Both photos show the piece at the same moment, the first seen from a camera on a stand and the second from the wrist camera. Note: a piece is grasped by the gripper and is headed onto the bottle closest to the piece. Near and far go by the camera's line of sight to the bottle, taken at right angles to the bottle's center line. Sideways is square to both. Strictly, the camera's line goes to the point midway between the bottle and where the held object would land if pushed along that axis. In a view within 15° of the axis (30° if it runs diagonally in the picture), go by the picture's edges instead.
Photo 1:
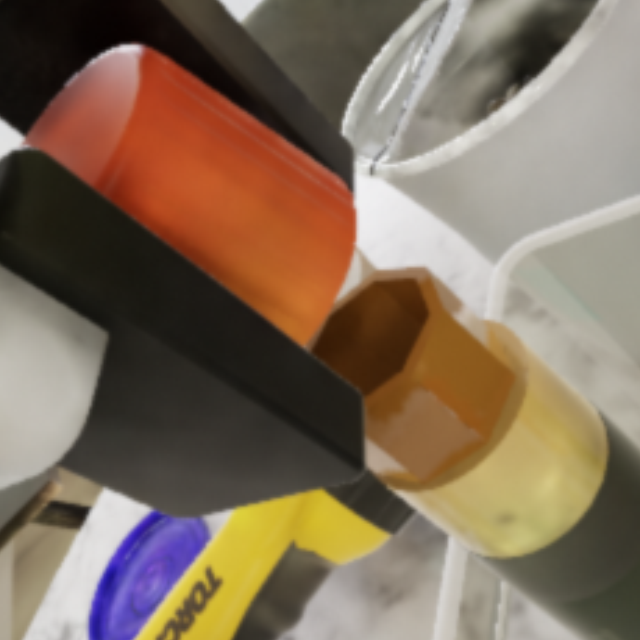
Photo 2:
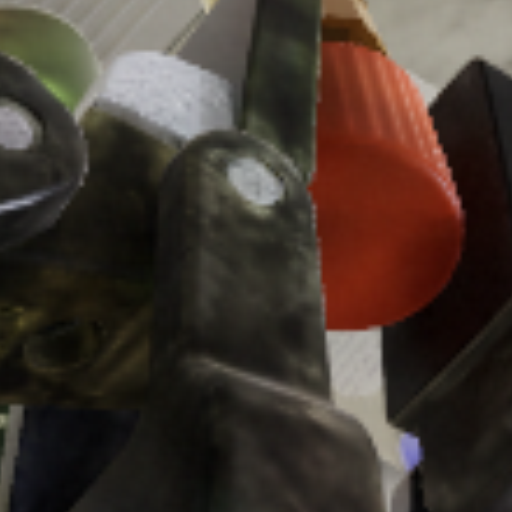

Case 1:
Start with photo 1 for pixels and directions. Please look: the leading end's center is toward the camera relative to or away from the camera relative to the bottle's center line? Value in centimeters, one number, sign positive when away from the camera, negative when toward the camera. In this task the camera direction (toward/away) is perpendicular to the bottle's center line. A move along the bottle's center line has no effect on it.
-0.10

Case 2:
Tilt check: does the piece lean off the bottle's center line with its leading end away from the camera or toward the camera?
Away

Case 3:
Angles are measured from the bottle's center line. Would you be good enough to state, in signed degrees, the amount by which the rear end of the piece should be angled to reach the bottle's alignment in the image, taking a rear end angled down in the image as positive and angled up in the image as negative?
-4°

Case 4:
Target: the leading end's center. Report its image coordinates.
[257, 281]

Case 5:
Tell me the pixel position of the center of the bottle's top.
[363, 340]

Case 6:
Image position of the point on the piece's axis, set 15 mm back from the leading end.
[129, 192]

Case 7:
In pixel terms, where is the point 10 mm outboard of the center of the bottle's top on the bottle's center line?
[293, 281]

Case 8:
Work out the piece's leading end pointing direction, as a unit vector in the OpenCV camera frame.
[0.70, 0.48, 0.53]

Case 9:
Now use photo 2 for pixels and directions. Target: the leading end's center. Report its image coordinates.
[328, 130]

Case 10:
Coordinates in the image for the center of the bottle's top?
[314, 77]

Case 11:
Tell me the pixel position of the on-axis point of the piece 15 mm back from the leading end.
[337, 216]

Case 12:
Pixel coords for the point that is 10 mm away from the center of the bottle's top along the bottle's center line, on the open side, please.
[332, 126]

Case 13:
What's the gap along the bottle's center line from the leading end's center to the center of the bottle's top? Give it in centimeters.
1.32 cm

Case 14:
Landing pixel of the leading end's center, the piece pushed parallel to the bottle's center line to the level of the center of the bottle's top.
[304, 64]

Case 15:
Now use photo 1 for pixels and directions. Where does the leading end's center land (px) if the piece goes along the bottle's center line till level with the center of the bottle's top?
[352, 361]

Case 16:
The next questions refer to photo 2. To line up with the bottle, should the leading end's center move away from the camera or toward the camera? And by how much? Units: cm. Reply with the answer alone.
0.23 cm away

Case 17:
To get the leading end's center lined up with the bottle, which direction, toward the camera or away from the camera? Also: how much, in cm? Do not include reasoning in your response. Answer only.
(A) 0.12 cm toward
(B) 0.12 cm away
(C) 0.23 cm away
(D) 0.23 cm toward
C
